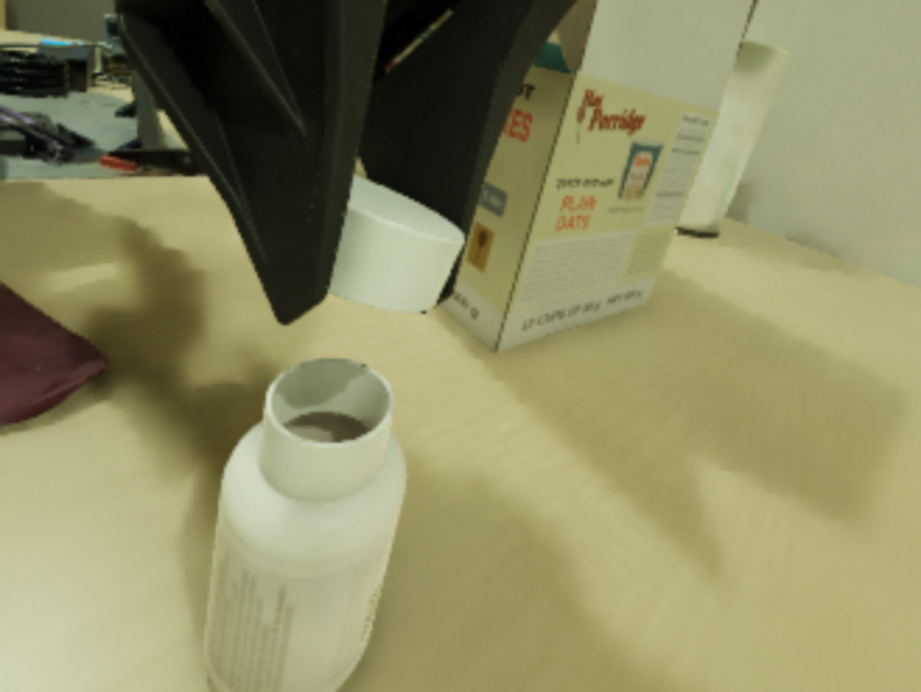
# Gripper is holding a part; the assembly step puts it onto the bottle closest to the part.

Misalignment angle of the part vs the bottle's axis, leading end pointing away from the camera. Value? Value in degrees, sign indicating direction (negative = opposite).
-8.7
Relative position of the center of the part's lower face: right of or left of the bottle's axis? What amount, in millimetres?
0.4 mm left
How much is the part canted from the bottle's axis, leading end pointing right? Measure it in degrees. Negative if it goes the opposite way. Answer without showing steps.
-13.5
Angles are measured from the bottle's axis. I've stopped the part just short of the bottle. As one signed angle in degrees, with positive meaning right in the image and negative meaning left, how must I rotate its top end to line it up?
-13.5°
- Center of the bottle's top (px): (333, 396)
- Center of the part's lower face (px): (354, 266)
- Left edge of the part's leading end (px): (266, 233)
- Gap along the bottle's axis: 39.7 mm
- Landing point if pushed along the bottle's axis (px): (331, 397)
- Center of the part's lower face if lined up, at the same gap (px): (356, 266)
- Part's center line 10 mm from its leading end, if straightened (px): (361, 230)
